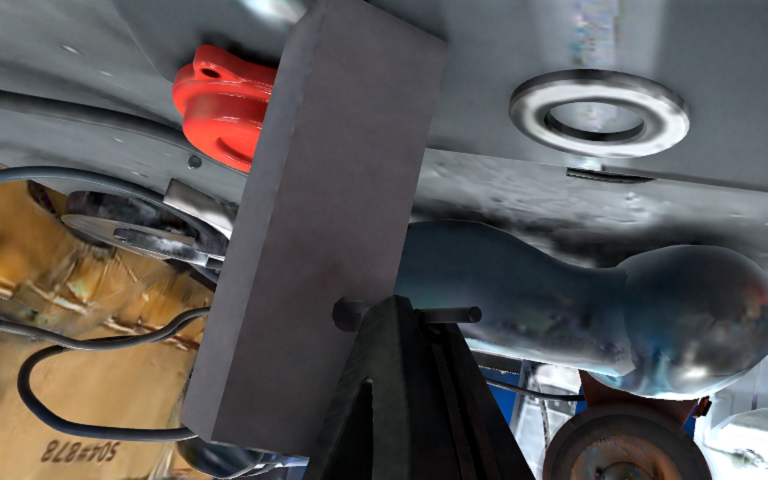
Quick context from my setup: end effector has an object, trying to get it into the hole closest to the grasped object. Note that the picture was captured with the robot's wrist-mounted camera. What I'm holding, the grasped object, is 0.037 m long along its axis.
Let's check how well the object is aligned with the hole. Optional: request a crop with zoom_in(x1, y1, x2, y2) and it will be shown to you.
zoom_in(310, 230, 490, 410)
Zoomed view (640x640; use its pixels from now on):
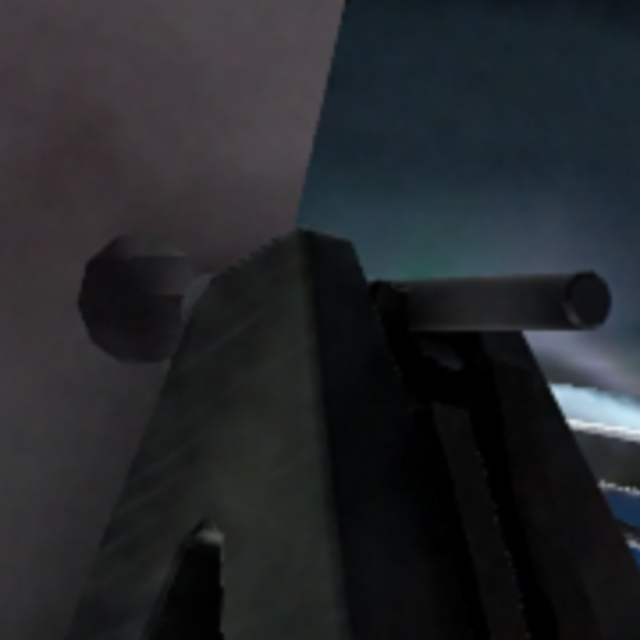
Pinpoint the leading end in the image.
(211, 309)
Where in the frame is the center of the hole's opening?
(140, 299)
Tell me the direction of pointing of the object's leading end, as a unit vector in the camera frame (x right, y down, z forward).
[-0.46, 0.11, 0.88]
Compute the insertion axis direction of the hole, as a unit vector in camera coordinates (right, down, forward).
[-0.46, 0.09, 0.89]
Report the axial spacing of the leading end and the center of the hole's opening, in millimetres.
1.1 mm
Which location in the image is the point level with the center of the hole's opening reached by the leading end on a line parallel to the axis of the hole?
(202, 309)
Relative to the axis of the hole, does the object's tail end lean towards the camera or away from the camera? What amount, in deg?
0 degrees
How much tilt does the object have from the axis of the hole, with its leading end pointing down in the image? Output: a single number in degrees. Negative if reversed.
1
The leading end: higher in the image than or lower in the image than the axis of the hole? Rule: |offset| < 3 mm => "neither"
neither
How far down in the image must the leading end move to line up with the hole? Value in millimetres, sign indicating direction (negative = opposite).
-0.5
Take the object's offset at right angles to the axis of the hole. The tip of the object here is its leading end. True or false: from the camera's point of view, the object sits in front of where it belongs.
False
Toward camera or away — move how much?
3.9 mm toward the camera.
